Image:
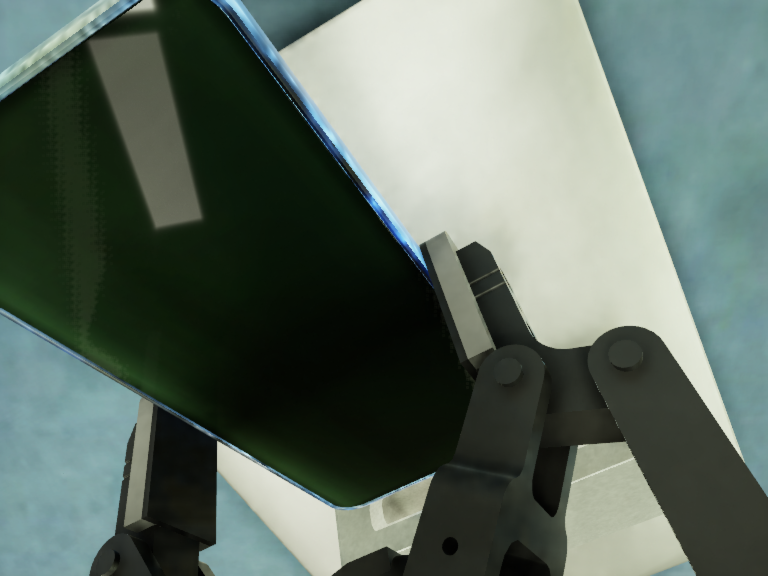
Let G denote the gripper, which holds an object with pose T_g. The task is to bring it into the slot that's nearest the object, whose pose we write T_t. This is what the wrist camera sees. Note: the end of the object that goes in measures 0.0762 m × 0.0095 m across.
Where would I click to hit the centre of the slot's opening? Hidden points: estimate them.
(474, 473)
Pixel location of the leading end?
(438, 462)
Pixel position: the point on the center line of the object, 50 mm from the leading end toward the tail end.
(364, 398)
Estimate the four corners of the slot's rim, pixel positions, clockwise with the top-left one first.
(380, 497), (566, 419), (579, 445), (385, 525)
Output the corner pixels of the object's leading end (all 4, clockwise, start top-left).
(353, 488), (522, 411), (532, 434), (357, 512)
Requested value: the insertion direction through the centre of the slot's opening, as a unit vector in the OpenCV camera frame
[0.45, 0.61, 0.66]
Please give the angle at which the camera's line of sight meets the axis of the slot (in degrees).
30.1°
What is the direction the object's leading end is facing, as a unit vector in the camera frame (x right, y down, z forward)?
[0.48, 0.56, 0.68]
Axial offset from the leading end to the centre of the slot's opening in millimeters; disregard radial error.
25.4 mm
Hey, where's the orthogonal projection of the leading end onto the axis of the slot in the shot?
(449, 443)
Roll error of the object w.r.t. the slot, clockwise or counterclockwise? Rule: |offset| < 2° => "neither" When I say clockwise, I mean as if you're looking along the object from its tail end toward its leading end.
neither
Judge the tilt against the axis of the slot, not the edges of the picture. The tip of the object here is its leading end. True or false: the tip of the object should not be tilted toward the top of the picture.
True
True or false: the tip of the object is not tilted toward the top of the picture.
False
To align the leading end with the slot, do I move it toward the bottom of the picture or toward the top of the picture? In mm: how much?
Up, 6.1 mm
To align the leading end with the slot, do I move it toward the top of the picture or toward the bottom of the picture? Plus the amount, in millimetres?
Up, 6.1 mm
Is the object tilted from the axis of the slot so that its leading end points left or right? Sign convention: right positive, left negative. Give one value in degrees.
+1.8
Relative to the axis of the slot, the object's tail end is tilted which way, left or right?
Left
